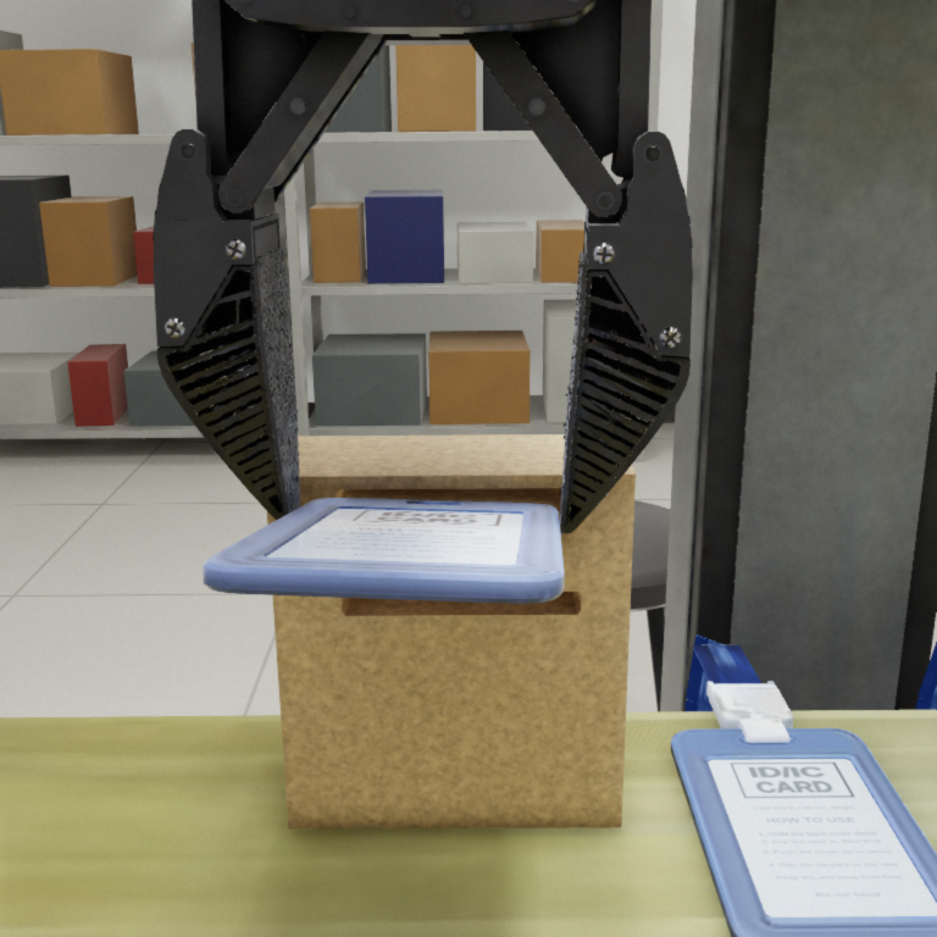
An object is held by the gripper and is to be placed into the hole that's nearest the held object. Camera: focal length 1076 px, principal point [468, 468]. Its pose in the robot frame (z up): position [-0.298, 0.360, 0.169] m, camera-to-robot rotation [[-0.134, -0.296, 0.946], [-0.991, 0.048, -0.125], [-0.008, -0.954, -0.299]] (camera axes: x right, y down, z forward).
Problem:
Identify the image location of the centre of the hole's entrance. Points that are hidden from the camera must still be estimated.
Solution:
[460, 501]
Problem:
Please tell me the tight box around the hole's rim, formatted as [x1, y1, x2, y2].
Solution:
[336, 488, 584, 514]
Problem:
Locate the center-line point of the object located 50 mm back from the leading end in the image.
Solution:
[414, 535]
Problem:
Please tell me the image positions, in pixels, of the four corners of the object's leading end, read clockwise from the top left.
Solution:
[331, 496], [542, 502], [542, 520], [330, 514]
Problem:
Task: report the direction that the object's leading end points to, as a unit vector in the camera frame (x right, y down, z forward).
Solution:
[0.07, -0.09, 0.99]
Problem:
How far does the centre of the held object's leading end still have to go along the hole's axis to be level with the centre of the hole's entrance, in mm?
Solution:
6 mm
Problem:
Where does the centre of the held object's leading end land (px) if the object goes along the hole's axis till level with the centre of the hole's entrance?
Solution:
[436, 501]
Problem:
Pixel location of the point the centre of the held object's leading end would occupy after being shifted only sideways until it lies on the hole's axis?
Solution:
[459, 508]
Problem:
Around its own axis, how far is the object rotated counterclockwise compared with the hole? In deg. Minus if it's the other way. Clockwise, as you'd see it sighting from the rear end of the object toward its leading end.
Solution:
-1.2
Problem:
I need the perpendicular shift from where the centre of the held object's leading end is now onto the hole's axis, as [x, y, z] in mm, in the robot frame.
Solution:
[-0.9, -6.7, 0.2]
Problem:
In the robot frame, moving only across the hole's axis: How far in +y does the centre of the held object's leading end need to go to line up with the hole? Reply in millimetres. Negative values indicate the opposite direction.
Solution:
-7
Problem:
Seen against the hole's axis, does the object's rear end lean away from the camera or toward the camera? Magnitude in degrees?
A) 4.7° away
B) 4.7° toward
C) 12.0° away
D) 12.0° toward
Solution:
D
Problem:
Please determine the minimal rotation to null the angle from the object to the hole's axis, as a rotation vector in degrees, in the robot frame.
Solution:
[-2, -12, 4]
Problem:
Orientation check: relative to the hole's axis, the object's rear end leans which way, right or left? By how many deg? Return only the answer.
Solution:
Left, 4.7°
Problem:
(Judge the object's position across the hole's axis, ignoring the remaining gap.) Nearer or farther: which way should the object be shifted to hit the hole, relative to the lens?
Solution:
Nearer
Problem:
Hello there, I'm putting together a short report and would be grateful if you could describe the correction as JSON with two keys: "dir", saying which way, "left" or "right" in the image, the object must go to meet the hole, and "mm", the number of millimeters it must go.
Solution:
{"dir": "right", "mm": 7}
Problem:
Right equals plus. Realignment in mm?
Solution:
7 mm
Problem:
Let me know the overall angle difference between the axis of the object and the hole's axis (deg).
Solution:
12.8°
